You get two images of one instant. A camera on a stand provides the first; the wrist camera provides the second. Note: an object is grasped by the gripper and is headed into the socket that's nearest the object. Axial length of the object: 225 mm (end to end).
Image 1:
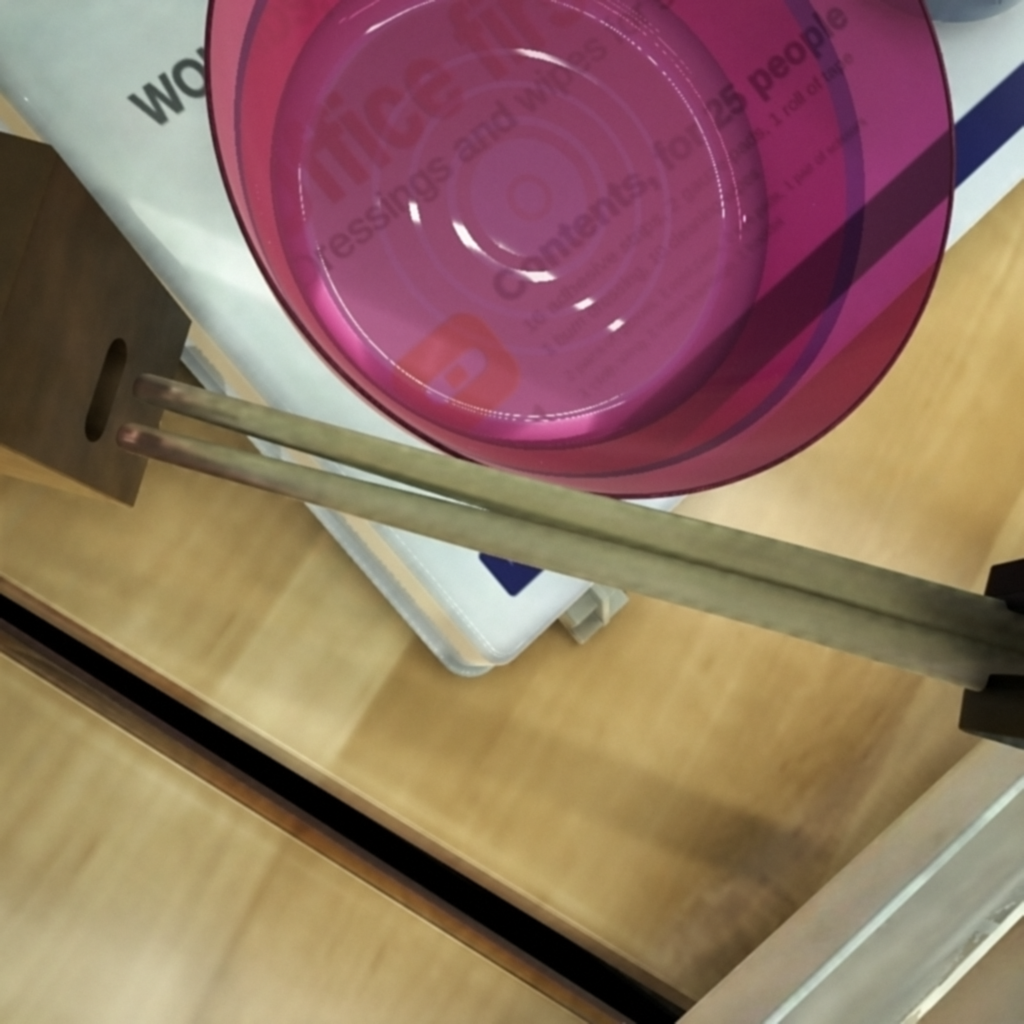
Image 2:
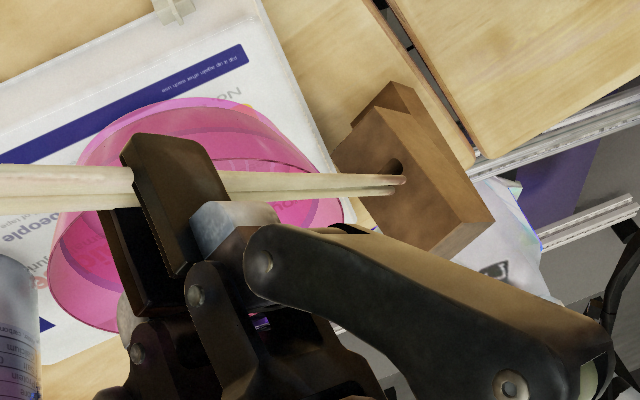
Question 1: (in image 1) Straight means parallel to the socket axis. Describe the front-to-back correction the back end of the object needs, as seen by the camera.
Leaning away from the camera
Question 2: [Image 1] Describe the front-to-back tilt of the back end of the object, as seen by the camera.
Leaning toward the camera
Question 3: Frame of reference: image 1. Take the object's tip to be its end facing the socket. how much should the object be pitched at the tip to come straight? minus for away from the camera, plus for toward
+3°
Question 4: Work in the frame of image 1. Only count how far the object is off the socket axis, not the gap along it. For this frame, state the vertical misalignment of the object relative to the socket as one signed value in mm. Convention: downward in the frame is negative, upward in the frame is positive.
-1.8 mm
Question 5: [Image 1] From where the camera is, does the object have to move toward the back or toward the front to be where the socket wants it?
back
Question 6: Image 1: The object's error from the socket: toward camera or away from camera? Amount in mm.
Toward camera, 9.9 mm.
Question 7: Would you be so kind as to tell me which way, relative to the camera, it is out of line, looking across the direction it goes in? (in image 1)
Toward the camera
